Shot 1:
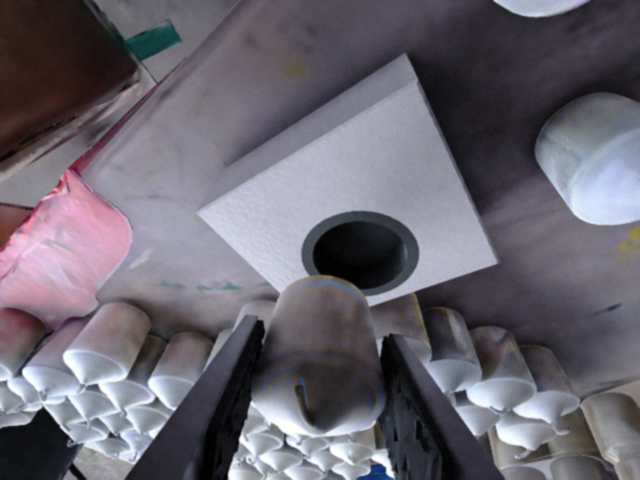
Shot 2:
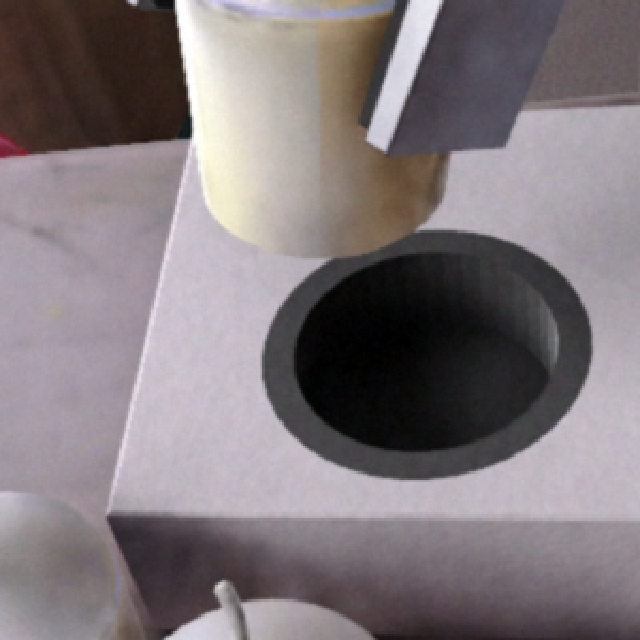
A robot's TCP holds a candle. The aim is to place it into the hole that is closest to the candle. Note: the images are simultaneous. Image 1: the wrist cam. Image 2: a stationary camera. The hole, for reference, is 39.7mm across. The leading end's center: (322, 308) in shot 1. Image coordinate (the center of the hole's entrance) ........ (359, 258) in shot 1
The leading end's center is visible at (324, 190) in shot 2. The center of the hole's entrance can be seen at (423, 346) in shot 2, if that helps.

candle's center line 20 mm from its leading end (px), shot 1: (320, 351)
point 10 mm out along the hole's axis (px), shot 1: (359, 275)
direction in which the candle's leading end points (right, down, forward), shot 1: [0.05, -0.53, 0.85]
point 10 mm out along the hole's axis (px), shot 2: (418, 301)
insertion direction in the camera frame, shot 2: [0.17, 0.60, 0.79]
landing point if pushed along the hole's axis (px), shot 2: (347, 317)
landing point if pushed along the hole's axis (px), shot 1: (326, 259)

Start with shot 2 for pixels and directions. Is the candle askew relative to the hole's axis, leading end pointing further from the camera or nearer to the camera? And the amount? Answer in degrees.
5 degrees nearer

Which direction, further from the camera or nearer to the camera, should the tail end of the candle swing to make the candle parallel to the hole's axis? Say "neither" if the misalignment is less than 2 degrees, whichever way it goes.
nearer

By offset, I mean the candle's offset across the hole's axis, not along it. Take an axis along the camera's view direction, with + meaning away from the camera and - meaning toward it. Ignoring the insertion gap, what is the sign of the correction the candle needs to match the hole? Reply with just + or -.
-

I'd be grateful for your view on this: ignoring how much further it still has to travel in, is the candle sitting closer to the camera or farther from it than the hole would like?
farther

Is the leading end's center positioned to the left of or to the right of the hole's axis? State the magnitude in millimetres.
10.8 mm left

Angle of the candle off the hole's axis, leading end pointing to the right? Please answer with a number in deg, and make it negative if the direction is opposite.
-7

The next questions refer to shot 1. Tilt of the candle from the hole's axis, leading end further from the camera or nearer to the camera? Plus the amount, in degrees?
9 degrees further
